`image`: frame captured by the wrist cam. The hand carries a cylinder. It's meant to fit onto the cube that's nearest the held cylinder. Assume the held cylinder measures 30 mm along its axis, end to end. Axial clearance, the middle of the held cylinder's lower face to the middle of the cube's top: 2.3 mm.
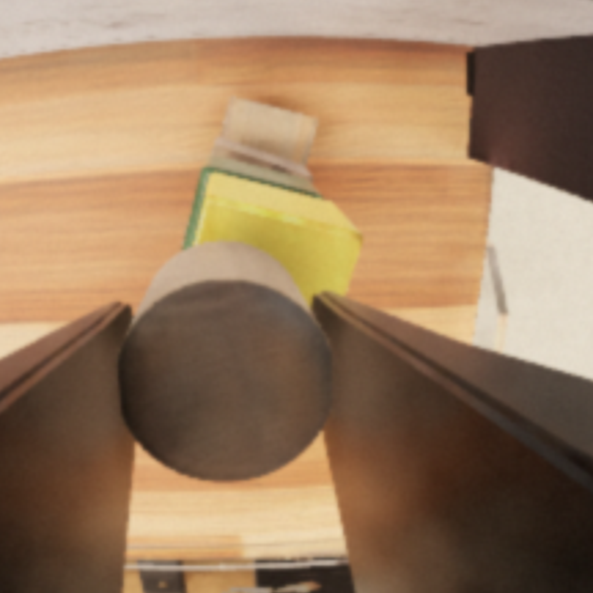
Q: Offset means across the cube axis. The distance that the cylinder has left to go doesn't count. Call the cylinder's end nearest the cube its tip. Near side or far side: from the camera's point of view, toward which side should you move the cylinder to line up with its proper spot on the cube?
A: Near side
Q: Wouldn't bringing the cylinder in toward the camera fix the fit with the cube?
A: Yes
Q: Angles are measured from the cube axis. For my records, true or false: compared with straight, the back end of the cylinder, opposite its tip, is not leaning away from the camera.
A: True
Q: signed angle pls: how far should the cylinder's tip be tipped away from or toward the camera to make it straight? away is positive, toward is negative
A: -5.9°
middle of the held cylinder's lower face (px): (222, 320)
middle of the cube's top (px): (265, 293)
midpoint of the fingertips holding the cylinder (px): (215, 318)
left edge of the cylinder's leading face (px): (143, 326)
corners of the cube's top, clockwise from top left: (204, 193), (366, 234), (318, 380), (168, 348)
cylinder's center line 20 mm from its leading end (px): (224, 360)
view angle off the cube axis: 20.3°
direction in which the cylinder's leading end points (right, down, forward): [-0.04, -0.26, 0.96]
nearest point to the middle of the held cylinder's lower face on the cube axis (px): (266, 297)
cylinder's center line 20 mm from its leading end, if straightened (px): (221, 374)
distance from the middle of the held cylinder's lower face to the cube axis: 8.5 mm
